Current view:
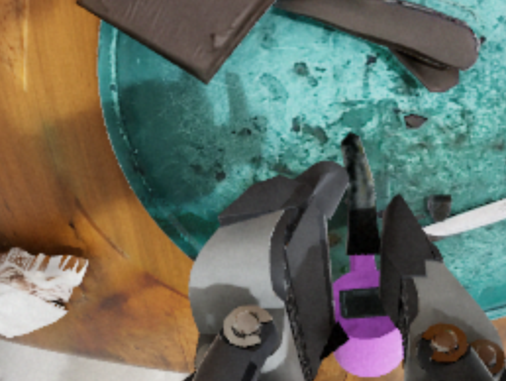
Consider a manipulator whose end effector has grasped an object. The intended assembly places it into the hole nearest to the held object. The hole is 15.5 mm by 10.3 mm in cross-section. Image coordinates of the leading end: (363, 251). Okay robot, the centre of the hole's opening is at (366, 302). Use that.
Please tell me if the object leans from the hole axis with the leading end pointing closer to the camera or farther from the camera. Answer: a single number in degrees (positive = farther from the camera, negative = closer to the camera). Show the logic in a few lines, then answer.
If it were straight, the object would be seen about 40° from end-on
It's seen about 47° from end-on
Its back end leans 47 - 40 = 7° farther from the camera, so its leading end points closer to the camera
Answer: -7

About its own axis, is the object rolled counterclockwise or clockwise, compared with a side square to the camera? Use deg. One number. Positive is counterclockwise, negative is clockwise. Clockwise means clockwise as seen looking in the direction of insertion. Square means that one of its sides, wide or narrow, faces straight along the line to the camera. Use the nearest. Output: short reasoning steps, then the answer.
Across its leading end, its midline runs from (345, 252) to (380, 250)
Square to the camera, that would run from (345, 253) to (380, 249)
So it's rolled about 2° clockwise
Answer: -2
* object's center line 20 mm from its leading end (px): (358, 197)
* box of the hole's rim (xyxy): [344, 288, 389, 316]
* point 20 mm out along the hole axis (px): (364, 267)
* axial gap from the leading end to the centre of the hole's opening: 27.7 mm
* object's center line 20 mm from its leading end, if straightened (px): (360, 203)
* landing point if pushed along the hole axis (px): (366, 302)
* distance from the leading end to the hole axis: 0.2 mm
